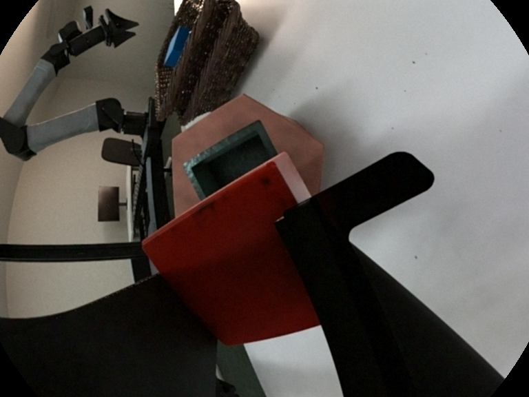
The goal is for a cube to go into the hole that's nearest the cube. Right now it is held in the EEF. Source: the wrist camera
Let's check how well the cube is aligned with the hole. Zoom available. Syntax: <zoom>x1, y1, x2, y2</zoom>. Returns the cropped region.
<zoom>170, 60, 430, 320</zoom>
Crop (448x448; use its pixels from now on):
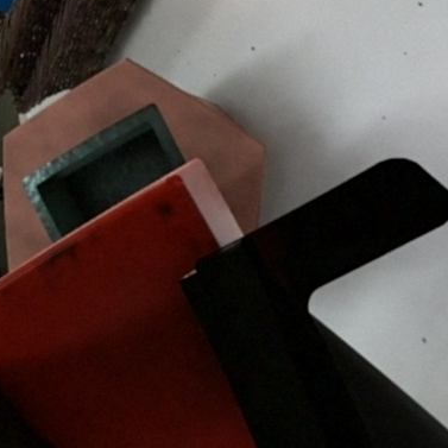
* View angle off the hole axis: 19°
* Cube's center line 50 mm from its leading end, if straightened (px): (123, 390)
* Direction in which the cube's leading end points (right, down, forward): [0.16, -0.26, 0.95]
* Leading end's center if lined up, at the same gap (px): (93, 236)
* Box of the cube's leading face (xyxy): [54, 156, 283, 373]
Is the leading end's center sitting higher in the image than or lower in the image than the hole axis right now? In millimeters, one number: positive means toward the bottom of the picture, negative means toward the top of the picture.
+11.7
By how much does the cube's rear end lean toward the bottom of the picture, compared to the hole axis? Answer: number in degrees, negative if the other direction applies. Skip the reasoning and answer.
0
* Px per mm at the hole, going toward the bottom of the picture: 2.7
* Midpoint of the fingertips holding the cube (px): (147, 305)
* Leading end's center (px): (166, 278)
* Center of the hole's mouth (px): (119, 216)
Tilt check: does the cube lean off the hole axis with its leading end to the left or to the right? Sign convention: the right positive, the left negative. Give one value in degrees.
0
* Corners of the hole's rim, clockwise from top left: (34, 185), (148, 120), (213, 249), (96, 299)
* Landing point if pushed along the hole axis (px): (178, 249)
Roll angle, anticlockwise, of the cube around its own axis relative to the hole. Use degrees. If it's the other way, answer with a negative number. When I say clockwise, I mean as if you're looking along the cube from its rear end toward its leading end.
+4
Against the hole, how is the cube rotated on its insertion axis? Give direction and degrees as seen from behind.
Anticlockwise 4°
